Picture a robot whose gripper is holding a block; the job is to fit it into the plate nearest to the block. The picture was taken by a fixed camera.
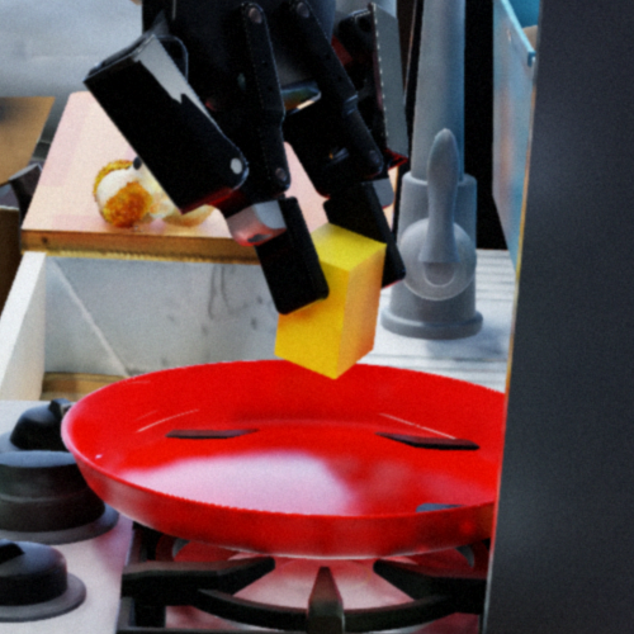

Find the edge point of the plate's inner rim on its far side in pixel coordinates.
(321, 361)
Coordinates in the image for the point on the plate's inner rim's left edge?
(67, 419)
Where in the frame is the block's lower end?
(324, 352)
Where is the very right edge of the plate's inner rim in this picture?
(566, 442)
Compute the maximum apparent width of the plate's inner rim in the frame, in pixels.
498
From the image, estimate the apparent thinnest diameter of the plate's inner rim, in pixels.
151
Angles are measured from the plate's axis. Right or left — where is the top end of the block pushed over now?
It is pushed over to the right.
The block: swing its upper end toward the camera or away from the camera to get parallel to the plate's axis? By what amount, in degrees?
3 degrees away
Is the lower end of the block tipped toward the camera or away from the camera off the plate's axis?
away
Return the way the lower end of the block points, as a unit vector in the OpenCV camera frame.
[-0.14, 0.93, 0.35]
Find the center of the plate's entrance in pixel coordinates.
(318, 431)
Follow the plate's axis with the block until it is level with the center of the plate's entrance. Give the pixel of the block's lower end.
(320, 432)
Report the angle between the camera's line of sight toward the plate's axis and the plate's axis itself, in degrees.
72
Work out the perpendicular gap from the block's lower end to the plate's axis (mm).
2.1
